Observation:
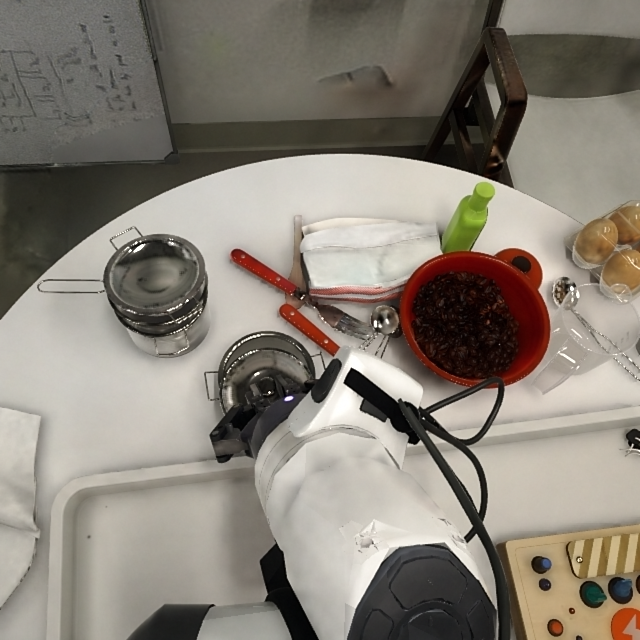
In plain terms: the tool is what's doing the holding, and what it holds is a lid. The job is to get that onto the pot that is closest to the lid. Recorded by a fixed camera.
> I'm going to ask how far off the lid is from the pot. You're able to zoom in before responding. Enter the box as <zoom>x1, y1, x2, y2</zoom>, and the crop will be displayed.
<zoom>210, 260, 430, 480</zoom>
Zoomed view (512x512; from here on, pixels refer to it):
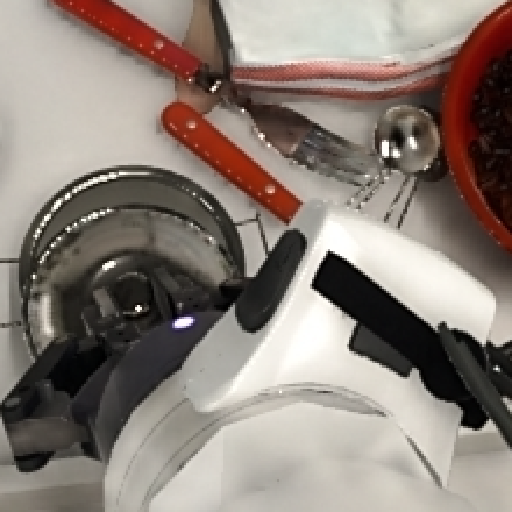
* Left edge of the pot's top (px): [17, 272]
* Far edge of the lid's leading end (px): [130, 205]
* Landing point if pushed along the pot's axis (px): [134, 314]
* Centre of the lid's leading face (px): [133, 307]
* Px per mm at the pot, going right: 2.3
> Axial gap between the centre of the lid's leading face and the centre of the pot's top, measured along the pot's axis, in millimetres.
Unclear at this size: about 0 to 46 mm. A closer look would settle it.
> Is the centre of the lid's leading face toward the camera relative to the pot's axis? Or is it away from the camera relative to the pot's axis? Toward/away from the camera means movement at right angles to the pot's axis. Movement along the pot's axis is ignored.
Toward
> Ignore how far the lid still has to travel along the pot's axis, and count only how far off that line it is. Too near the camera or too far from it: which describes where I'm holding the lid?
Too near the camera.
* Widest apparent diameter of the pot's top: 229 px
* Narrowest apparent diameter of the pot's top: 212 px
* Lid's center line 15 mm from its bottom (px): [132, 295]
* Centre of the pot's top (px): [132, 267]
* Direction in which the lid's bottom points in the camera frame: [-0.05, 0.44, 0.90]
